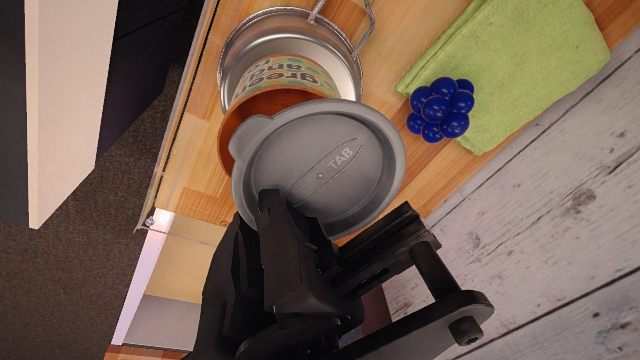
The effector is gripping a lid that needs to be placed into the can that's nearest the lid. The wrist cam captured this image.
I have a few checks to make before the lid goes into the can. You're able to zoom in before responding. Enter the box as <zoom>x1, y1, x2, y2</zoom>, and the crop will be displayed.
<zoom>120, 0, 430, 310</zoom>
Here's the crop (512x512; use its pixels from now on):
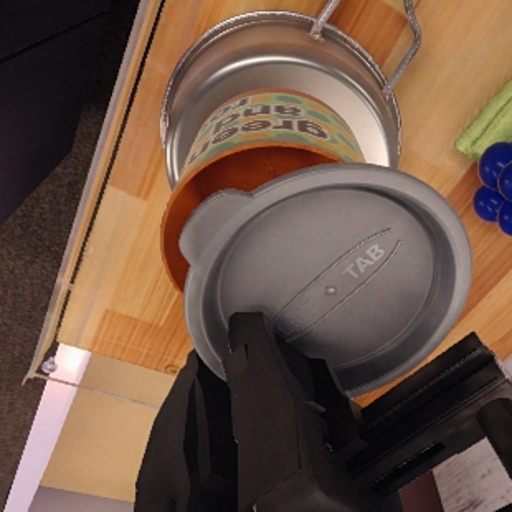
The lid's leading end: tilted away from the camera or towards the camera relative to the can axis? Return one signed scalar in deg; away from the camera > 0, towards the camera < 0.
1
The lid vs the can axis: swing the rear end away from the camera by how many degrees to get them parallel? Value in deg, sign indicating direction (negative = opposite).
1
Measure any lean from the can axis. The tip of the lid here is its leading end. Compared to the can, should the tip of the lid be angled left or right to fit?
Right.
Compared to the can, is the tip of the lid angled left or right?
Left.
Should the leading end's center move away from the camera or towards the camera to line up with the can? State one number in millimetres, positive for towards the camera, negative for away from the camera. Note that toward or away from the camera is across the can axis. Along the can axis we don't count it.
-3.2
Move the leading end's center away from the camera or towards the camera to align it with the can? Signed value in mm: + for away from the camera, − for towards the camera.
3.2
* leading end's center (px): x=329, y=290
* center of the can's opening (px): x=279, y=255
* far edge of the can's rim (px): x=288, y=336
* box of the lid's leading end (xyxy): [212, 181, 437, 371]
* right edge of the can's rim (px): x=389, y=247
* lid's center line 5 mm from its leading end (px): x=334, y=302
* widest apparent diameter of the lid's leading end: 230 px
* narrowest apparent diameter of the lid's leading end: 182 px
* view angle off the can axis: 33 deg
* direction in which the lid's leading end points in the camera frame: [-0.22, -0.59, 0.78]
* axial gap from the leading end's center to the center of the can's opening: 21.4 mm
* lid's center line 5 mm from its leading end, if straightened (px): x=331, y=303
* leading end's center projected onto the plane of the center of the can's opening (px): x=322, y=242
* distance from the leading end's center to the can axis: 12.5 mm
